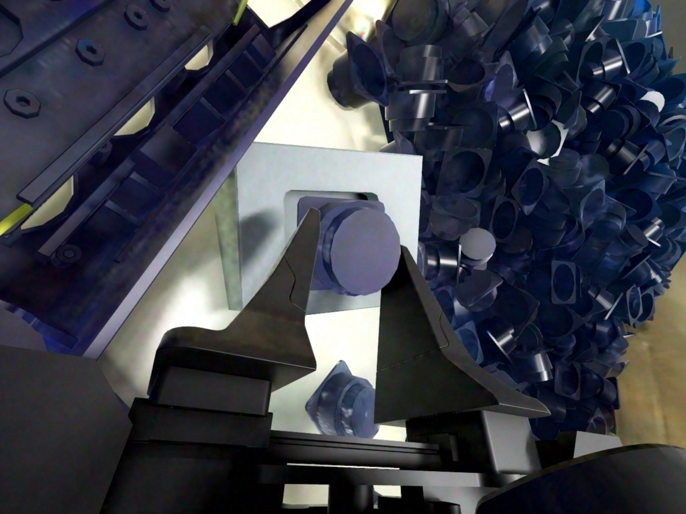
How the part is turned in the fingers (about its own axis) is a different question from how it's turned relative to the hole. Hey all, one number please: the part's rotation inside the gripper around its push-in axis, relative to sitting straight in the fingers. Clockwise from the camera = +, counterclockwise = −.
-18.8°
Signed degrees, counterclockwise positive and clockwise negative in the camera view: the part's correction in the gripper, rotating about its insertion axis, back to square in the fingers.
-18.8°
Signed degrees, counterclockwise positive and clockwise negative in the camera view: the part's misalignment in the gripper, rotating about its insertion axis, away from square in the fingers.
18.8°
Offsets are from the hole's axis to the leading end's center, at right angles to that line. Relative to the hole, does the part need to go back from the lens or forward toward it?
Forward toward the lens, 2.1 mm.
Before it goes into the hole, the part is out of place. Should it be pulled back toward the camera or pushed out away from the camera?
Pulled back
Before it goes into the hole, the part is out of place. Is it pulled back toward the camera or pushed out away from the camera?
Pushed out
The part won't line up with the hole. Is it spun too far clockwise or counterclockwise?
It's spun 2.2° too far clockwise.
